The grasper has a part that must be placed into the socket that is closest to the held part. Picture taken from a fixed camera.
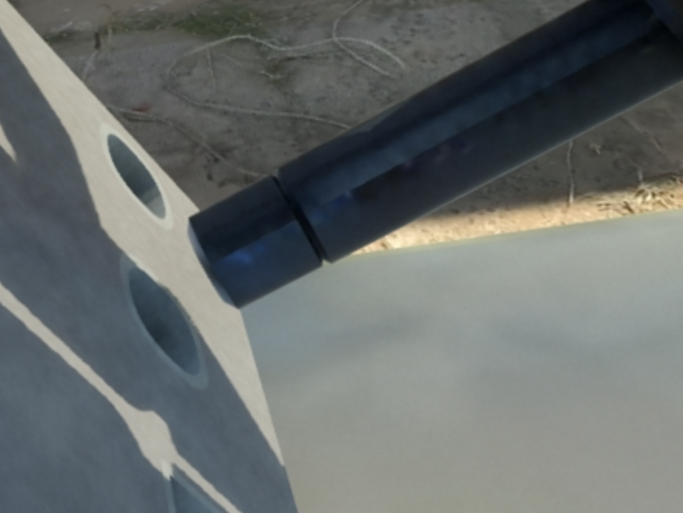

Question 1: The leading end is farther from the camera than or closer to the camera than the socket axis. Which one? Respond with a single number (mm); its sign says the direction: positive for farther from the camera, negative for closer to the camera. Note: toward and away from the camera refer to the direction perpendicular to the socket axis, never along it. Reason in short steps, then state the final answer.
Leading end at (205, 267), socket at (164, 319)
Gap along the axis ≈ 5.9 mm
Pushed straight in, it lands at (162, 294)
Its miss has a component of 11.8 px farther from the camera
Scale that way ≈ 2.74 px/mm
Offset = 11.8 / 2.74 = 4.3 mm
=> +4.3
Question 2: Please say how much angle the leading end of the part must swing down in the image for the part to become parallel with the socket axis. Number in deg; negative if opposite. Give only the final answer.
+5
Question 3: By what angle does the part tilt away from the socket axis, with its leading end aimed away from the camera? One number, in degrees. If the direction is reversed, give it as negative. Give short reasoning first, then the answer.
If it were straight, the part would be seen about 75° from end-on
It's seen about 86° from end-on
Its back end leans 86 - 75 = 11° farther from the camera, so its leading end points closer to the camera
=> -11
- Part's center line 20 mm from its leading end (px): (369, 181)
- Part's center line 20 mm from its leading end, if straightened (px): (360, 168)
